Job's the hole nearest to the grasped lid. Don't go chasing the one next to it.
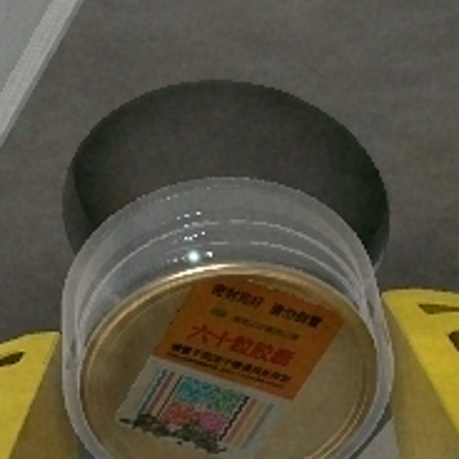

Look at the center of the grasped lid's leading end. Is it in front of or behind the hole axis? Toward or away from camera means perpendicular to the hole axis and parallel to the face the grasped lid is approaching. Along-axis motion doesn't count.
behind

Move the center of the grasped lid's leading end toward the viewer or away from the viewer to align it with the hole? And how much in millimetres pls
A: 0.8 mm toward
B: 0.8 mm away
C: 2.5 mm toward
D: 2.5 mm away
C

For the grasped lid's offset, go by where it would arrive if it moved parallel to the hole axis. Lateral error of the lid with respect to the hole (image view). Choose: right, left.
Right

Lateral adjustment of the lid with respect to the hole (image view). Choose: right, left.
Left

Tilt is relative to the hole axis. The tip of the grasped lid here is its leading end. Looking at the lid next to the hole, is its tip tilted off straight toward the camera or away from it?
Its tip is tilted off away from the camera.

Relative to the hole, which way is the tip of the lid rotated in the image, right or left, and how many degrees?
Left, 9 degrees

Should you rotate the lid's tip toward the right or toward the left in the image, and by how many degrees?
Toward the right, 9°

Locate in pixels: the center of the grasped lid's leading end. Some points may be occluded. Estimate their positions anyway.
(219, 307)

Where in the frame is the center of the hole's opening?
(224, 219)

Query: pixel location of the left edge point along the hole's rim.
(62, 197)

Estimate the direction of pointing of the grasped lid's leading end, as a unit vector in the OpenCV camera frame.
[-0.06, -0.54, 0.84]

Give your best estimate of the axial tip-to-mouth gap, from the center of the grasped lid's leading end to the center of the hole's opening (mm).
14.5

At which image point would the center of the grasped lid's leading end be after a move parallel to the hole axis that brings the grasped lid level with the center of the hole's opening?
(228, 235)

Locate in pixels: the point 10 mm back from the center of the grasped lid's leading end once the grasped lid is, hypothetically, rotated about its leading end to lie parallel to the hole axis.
(211, 360)
